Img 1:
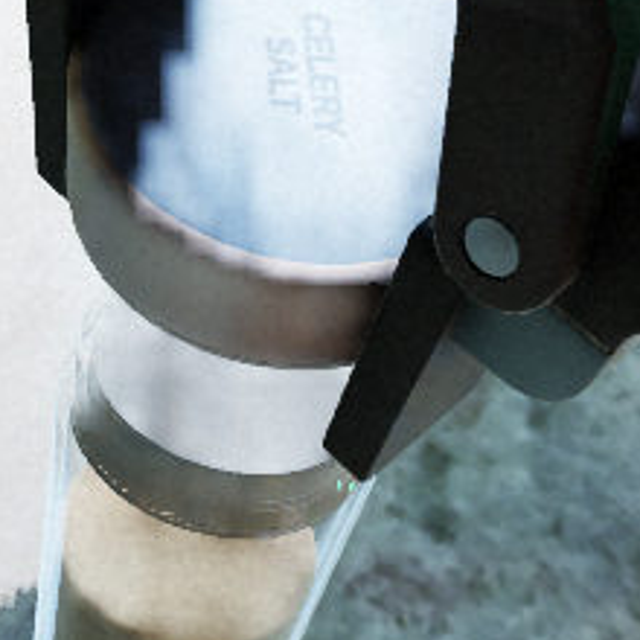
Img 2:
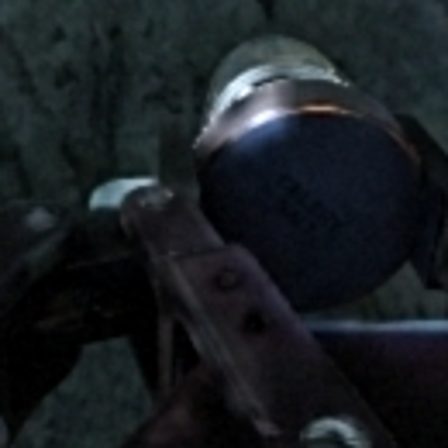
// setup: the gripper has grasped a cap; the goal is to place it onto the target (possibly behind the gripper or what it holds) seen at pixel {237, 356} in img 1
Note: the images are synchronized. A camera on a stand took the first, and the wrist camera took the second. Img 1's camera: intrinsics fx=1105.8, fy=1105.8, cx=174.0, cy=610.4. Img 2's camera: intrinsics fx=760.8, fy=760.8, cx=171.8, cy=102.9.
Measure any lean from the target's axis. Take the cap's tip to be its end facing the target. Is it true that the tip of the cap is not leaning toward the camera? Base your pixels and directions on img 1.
Yes
